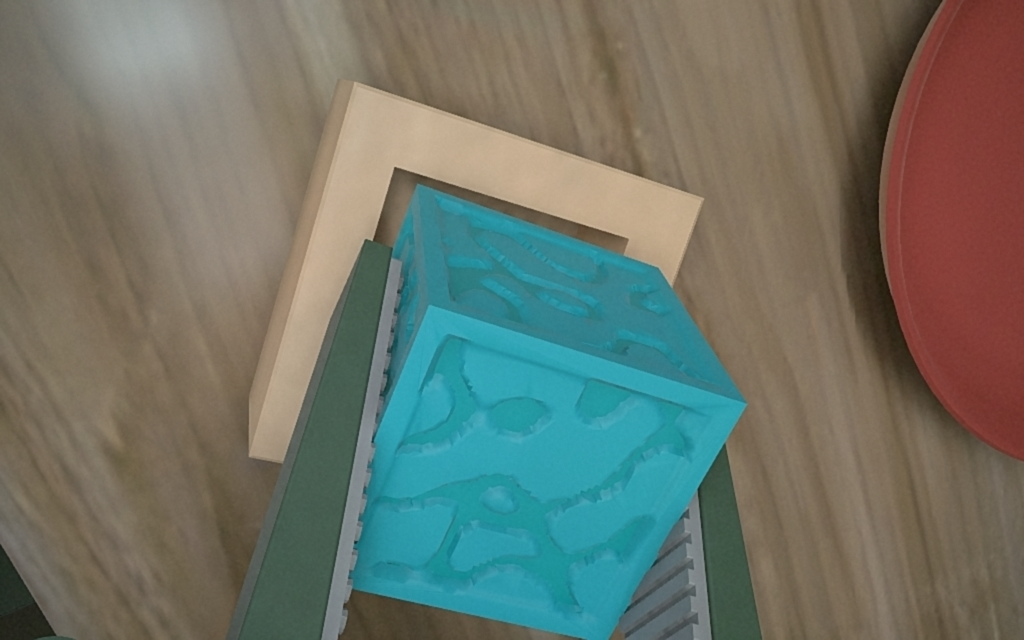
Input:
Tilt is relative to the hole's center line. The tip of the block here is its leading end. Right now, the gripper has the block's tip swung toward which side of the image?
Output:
Right
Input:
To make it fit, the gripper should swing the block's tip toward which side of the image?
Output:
Left
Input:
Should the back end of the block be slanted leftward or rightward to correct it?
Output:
It should be slanted rightward.
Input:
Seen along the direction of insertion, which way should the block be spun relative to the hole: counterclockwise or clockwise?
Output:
It should be spun counterclockwise.
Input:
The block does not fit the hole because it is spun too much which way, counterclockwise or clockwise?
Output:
clockwise
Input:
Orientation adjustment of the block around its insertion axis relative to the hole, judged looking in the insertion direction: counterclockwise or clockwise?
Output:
counterclockwise
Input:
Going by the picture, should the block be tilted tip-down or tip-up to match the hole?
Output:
tip-down
